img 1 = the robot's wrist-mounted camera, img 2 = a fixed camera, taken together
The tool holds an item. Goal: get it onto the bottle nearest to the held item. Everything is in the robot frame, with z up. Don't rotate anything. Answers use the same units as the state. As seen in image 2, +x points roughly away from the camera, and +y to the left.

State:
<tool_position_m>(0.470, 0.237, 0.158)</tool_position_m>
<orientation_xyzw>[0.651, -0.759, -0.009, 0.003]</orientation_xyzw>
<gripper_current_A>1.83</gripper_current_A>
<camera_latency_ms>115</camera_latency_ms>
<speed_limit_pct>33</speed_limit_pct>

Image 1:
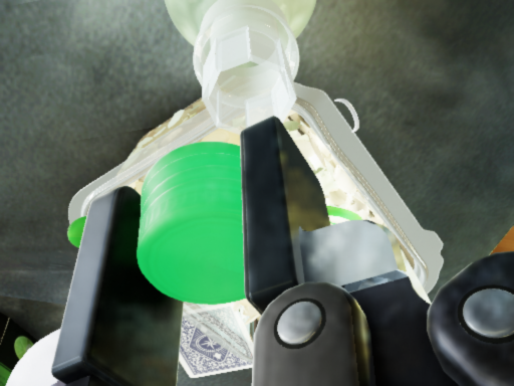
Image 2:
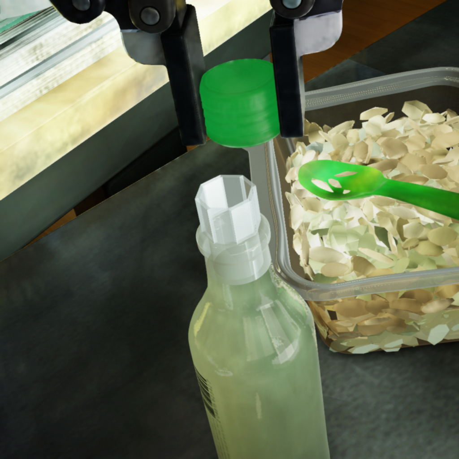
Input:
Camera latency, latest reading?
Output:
115 ms
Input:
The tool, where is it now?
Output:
(0.470, 0.237, 0.158)
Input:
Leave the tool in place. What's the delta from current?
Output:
(0.000, 0.000, 0.000)
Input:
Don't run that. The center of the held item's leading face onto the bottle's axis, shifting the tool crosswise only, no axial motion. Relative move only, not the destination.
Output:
(0.000, 0.010, 0.000)
